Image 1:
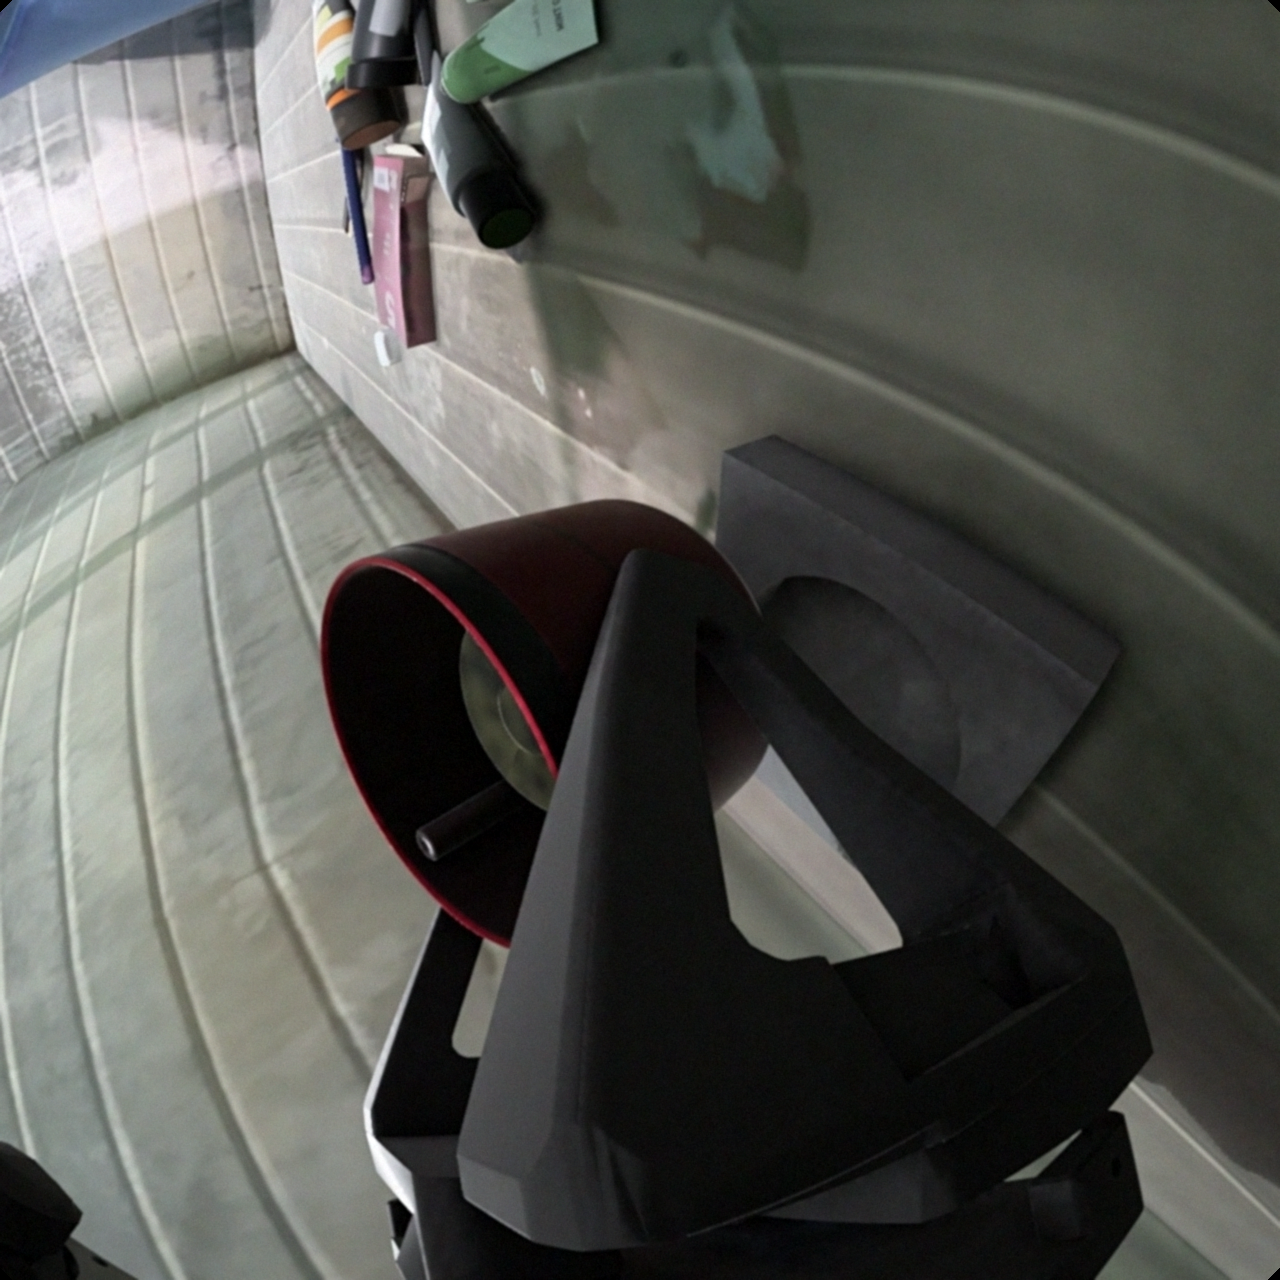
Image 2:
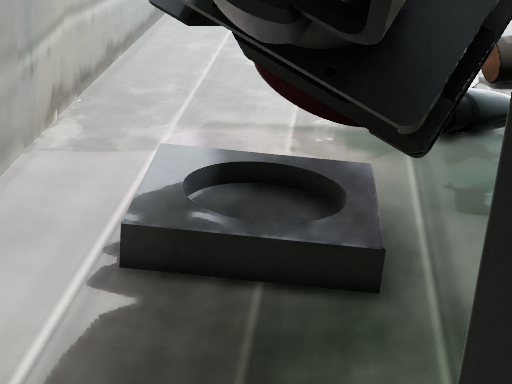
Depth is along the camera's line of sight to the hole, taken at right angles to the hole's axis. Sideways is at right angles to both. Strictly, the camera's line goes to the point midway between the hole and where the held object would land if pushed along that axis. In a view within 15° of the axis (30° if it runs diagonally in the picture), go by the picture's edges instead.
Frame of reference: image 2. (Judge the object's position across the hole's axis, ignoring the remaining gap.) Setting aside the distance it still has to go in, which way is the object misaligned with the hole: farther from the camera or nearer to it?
Farther
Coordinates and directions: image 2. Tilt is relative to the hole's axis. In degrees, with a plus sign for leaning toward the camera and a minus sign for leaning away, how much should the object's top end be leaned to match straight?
-13°
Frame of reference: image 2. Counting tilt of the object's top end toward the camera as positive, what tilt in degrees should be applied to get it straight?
-13°
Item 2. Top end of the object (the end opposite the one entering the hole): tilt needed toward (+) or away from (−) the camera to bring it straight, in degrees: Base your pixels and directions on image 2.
-13°
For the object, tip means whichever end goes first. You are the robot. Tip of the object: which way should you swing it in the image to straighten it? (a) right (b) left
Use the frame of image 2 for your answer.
a
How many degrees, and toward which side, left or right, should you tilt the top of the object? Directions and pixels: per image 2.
17 degrees, left
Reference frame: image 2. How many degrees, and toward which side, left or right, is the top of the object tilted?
17 degrees, right
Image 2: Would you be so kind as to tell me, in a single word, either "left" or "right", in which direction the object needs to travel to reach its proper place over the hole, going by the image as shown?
left
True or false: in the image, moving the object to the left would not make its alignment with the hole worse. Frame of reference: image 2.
True
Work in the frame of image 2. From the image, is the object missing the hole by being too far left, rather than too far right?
No
